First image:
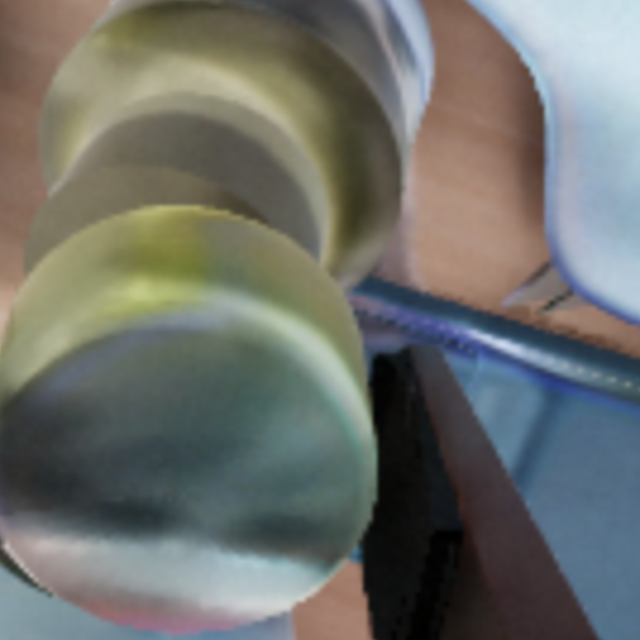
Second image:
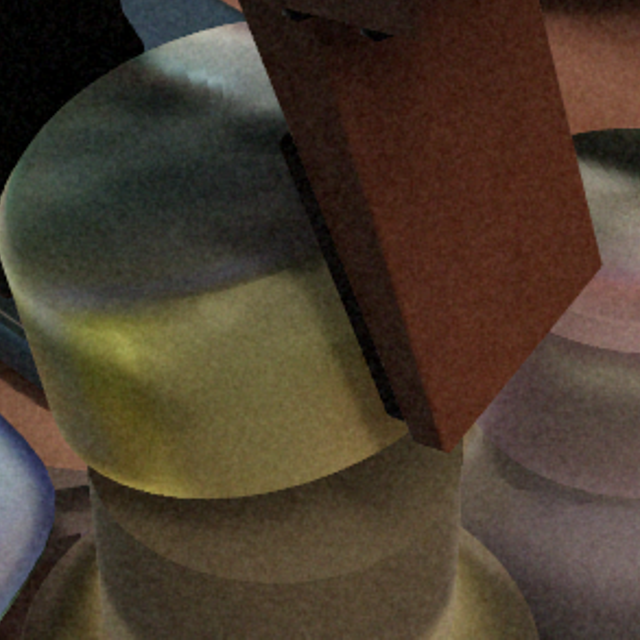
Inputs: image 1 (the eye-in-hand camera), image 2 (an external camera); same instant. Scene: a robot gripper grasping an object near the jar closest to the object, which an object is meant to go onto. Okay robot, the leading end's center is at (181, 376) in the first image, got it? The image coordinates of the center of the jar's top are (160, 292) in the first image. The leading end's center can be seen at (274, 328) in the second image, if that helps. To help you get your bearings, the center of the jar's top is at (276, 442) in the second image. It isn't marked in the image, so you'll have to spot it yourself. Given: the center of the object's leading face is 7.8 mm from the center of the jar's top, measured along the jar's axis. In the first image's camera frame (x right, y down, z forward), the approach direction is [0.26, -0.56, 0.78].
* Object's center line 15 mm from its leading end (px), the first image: (178, 448)
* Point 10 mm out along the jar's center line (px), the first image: (140, 338)
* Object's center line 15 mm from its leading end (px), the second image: (236, 214)
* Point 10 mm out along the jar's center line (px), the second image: (275, 369)
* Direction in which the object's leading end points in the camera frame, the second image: [0.22, 0.79, 0.58]
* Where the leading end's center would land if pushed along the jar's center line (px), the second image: (275, 385)
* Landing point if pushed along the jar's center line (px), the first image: (196, 339)

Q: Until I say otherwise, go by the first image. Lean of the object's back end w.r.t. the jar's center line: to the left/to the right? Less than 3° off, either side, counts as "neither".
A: Right

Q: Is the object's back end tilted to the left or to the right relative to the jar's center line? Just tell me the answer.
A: Right

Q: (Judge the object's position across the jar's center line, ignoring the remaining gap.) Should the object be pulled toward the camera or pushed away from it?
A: pulled

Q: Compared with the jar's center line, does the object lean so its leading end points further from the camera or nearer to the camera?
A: Further

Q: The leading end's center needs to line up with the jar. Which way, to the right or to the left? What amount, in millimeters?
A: 7 mm left

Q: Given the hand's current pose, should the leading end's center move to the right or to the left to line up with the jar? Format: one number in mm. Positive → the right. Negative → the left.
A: -7
